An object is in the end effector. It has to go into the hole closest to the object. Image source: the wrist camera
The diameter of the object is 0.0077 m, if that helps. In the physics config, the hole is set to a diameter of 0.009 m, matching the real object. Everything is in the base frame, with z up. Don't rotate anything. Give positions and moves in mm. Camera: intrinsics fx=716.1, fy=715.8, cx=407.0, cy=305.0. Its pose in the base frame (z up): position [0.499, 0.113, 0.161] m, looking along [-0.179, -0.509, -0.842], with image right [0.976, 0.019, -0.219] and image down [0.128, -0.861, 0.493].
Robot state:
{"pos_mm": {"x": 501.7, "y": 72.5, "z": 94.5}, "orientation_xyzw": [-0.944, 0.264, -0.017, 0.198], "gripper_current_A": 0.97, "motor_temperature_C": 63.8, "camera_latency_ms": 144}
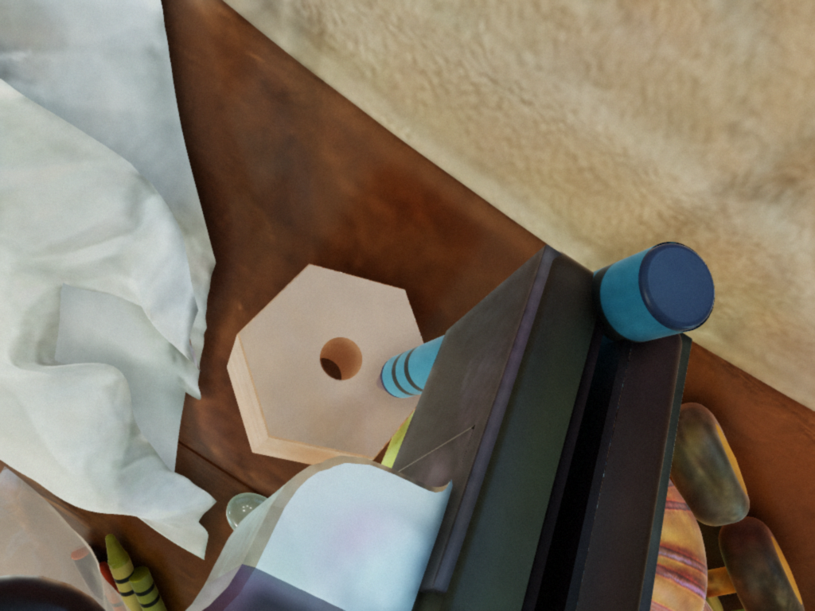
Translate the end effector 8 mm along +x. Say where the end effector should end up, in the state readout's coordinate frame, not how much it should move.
{"x": 509.7, "y": 72.5, "z": 94.5}
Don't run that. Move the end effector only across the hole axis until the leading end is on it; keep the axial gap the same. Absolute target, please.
{"x": 494.9, "y": 78.0, "z": 92.6}
